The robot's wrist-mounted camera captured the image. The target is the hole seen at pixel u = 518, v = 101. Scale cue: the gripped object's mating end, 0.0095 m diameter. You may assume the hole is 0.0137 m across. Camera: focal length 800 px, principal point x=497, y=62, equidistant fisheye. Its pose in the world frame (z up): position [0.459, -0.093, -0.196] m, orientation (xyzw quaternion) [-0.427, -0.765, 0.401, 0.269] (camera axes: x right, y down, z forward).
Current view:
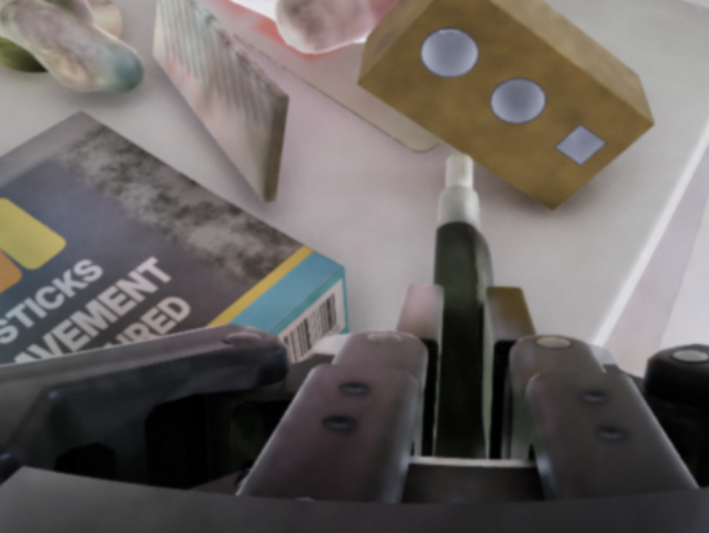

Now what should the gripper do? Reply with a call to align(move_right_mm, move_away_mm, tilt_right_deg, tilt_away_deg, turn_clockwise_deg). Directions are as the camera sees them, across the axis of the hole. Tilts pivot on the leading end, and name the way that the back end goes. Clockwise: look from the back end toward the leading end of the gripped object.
align(15.1, 0.3, 1, -7, 0)

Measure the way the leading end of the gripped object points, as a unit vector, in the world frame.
[-0.84, -0.52, 0.12]

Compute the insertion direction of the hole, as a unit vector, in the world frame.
[-0.85, -0.53, 0.00]

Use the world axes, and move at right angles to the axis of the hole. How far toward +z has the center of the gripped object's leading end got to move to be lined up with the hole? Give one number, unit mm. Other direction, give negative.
1.3
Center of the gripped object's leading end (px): x=459, y=161
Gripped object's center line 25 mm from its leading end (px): x=459, y=246
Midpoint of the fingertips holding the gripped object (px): x=463, y=339
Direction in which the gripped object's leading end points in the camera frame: [-0.03, -0.64, 0.77]
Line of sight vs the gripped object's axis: 47 deg

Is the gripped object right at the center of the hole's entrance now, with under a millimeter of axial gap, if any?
No
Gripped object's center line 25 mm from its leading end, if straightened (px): x=459, y=236
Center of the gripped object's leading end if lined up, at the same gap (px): x=524, y=158
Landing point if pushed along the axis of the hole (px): x=459, y=103
